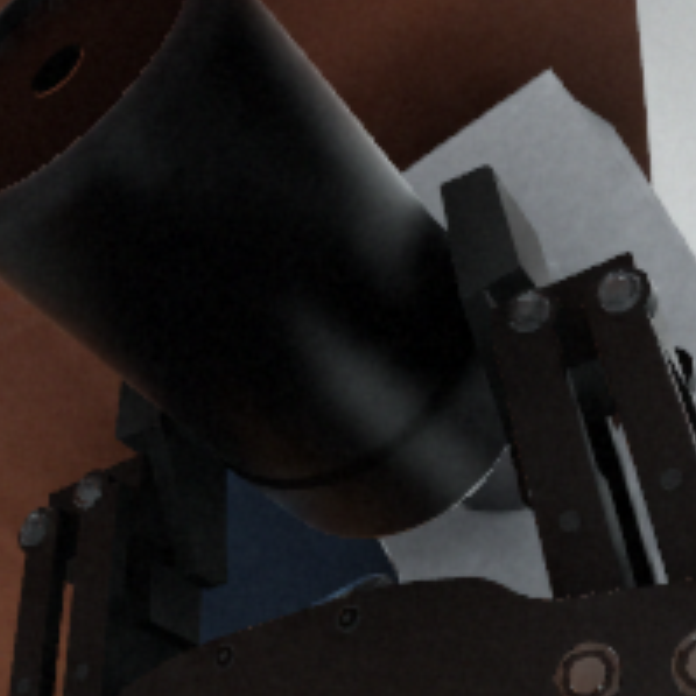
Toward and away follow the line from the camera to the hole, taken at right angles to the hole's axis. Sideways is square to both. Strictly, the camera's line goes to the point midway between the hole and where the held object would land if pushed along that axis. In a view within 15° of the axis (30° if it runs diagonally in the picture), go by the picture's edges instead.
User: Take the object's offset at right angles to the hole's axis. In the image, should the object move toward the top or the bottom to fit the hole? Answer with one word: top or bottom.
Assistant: top
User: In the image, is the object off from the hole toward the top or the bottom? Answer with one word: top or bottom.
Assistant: bottom
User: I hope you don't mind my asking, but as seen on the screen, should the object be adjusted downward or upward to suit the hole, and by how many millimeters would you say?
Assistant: Upward, 11.6 mm
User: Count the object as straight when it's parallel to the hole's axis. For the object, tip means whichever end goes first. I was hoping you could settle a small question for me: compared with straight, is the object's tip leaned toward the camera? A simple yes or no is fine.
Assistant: Yes
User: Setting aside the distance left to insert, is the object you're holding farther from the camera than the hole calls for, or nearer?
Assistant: Farther
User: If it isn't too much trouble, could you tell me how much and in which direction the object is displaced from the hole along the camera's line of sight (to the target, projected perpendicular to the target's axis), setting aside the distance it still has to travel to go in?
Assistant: 2.2 mm away from the camera
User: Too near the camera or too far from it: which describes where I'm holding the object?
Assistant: Too far from it.
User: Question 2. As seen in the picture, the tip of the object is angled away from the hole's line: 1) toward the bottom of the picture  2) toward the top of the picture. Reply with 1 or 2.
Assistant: 1
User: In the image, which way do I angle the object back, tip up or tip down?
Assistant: Tip up
